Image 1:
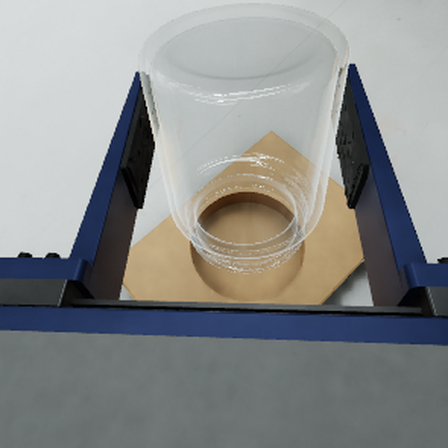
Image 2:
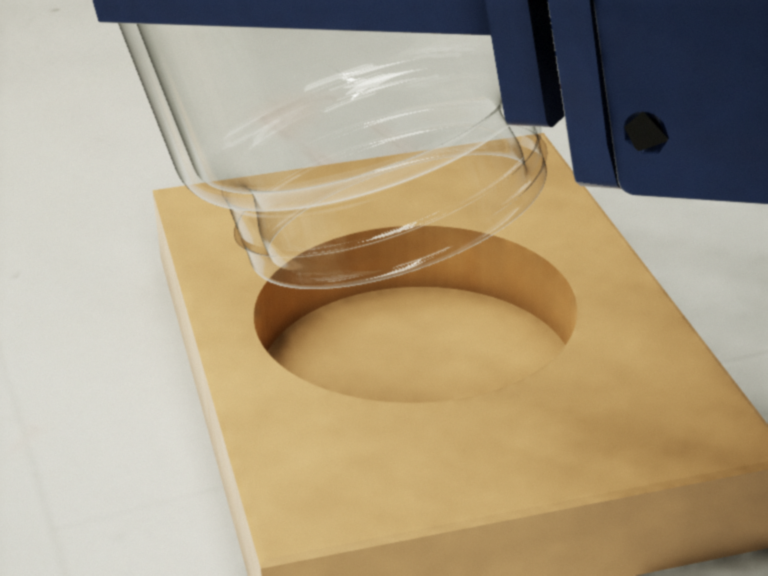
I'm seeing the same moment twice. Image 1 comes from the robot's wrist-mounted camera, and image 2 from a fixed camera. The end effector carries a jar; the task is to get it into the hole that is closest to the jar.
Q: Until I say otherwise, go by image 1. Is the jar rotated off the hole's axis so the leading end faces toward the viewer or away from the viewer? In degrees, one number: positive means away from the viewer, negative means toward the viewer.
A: -18

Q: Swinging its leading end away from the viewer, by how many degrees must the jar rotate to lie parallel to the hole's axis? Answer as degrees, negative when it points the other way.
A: 18

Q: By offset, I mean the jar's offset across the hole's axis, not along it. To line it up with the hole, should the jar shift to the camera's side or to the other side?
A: the camera's side

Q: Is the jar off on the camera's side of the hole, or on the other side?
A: the other side

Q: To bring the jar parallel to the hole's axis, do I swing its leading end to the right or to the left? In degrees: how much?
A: 0 degrees
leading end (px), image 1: [245, 224]
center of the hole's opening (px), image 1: [246, 242]
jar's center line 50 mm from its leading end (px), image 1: [244, 152]
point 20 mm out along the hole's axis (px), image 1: [246, 230]
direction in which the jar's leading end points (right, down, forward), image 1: [0.07, 0.73, 0.68]
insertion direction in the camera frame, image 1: [0.08, 0.48, 0.87]
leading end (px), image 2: [399, 217]
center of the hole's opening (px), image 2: [415, 306]
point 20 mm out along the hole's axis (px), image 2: [413, 221]
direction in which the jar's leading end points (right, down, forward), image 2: [0.30, 0.88, 0.38]
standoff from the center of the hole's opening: 20.3 mm
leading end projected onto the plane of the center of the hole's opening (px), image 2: [401, 303]
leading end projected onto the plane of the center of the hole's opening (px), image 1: [246, 237]

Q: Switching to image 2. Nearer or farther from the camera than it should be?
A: farther

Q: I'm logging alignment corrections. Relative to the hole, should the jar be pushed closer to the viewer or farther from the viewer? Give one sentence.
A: It should be pushed closer to the viewer.
